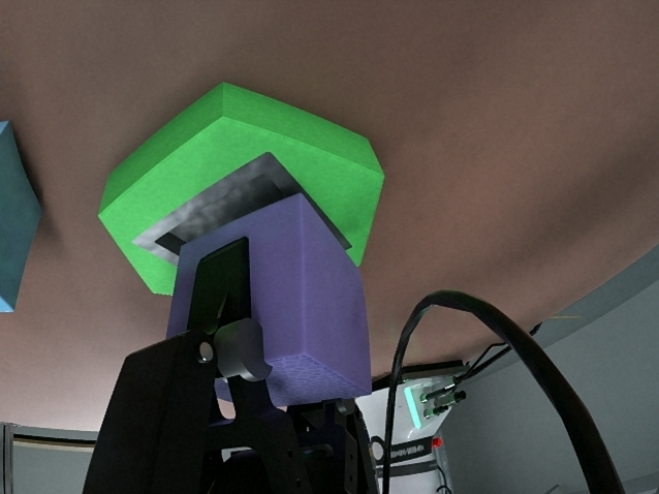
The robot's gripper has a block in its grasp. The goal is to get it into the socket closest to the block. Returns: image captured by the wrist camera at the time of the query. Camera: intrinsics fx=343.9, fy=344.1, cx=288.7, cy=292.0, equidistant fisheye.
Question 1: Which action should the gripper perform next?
Swing the block's tail end 8 degrees right, pivoting on its leading end. Shift the block 12.0 mm left and 3.7 mm farther from the camera. Then slide it straight in.
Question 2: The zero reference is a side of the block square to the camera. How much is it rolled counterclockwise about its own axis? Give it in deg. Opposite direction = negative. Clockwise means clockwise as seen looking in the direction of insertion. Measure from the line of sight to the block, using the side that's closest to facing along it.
33
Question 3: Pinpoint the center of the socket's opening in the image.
[247, 242]
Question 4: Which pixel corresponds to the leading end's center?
[274, 258]
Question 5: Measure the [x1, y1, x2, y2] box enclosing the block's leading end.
[179, 190, 361, 302]
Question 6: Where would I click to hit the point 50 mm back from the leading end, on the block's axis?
[272, 365]
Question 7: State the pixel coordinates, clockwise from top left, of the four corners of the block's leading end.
[179, 245], [300, 190], [361, 272], [258, 302]
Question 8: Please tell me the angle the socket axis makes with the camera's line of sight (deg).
53 degrees
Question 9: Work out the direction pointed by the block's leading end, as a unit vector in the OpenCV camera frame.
[0.00, -0.87, 0.50]
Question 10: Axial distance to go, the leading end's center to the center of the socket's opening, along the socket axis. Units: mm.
13.3 mm
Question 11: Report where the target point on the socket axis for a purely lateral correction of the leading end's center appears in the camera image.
[249, 265]
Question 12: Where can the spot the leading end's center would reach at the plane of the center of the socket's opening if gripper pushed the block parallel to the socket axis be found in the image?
[271, 235]
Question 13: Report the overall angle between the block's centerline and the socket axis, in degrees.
8 degrees
